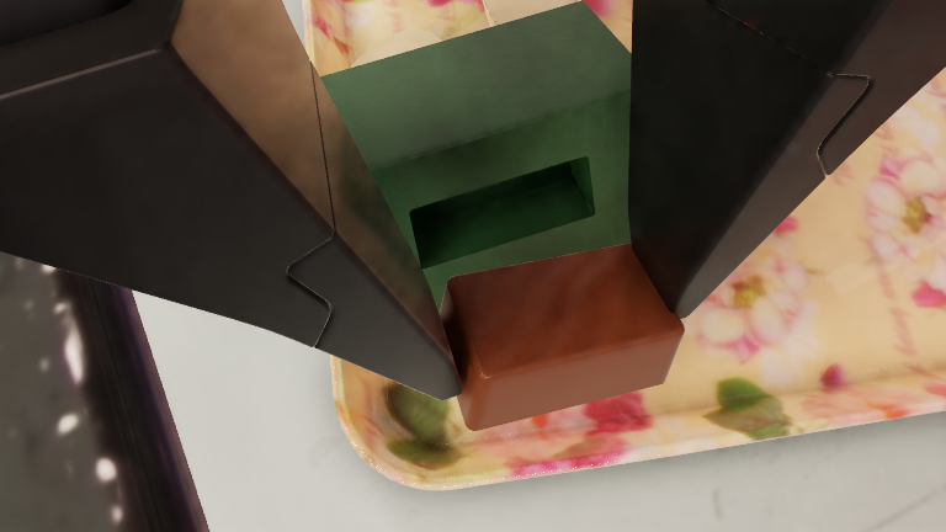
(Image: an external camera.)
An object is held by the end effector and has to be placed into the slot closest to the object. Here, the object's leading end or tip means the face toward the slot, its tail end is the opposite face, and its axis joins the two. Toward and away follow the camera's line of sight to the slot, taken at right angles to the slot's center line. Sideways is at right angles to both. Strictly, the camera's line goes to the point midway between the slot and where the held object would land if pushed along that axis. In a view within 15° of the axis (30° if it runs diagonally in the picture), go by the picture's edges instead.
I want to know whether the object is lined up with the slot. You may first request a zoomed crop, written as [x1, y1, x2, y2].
[360, 30, 720, 390]
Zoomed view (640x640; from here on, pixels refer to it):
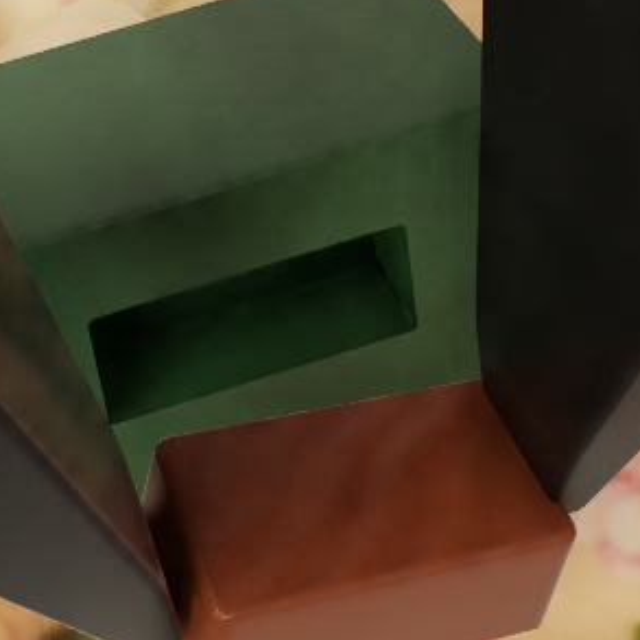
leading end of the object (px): [309, 442]
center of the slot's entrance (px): [256, 326]
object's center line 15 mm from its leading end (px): [367, 572]
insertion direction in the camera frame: [-0.26, -0.70, 0.66]
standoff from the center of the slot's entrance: 17.6 mm
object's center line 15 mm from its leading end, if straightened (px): [365, 564]
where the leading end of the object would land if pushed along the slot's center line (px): [255, 325]
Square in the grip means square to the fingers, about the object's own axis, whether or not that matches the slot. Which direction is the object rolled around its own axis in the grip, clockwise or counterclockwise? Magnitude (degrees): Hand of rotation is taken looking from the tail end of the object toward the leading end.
13 degrees clockwise
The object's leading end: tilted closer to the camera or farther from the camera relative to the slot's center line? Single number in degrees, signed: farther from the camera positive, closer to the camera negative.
-5
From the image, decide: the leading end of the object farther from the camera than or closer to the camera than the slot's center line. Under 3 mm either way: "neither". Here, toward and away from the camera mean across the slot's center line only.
neither
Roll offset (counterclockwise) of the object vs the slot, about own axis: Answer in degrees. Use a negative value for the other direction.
-12
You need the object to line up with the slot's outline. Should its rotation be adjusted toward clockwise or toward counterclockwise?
It should be adjusted toward counterclockwise.
